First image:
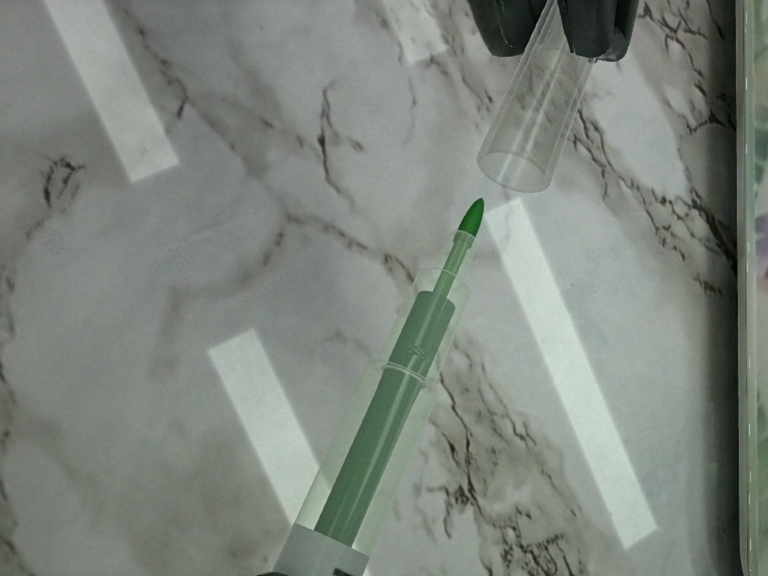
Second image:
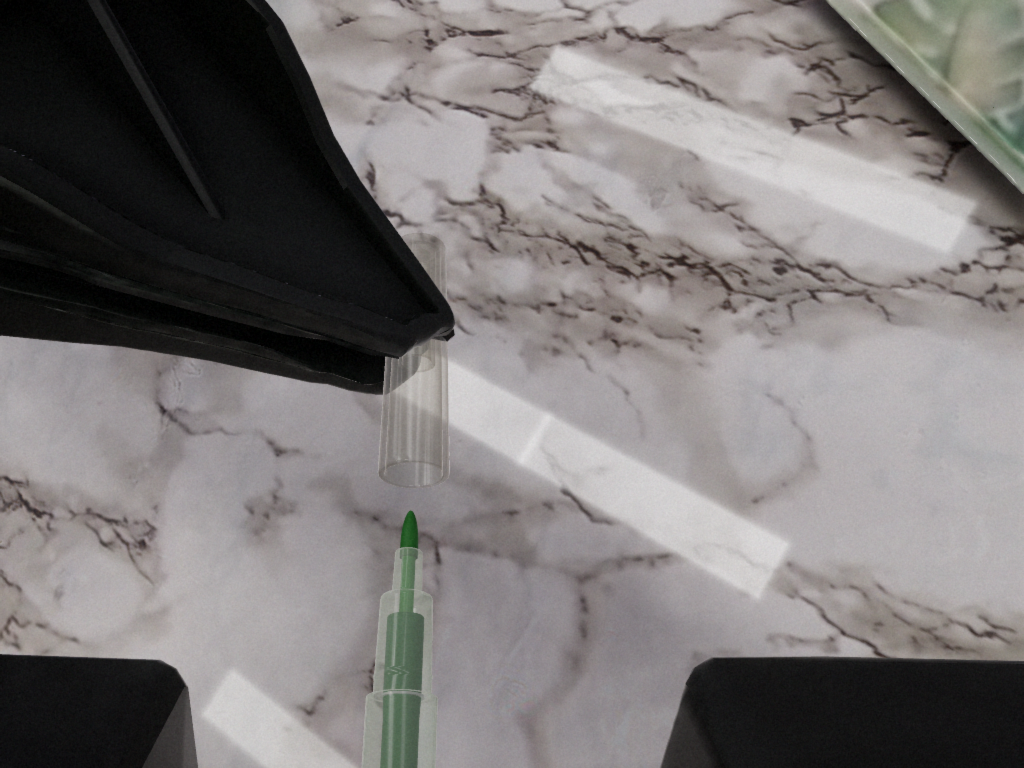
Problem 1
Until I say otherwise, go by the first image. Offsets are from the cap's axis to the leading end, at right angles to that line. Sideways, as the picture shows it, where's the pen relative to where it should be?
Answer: Too far left

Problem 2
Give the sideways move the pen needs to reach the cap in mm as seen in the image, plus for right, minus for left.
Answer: +2.4 mm

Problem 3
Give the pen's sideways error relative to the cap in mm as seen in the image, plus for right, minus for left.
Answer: -2.4 mm

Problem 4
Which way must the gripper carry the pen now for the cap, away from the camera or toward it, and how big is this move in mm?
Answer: Toward the camera, 2.0 mm.
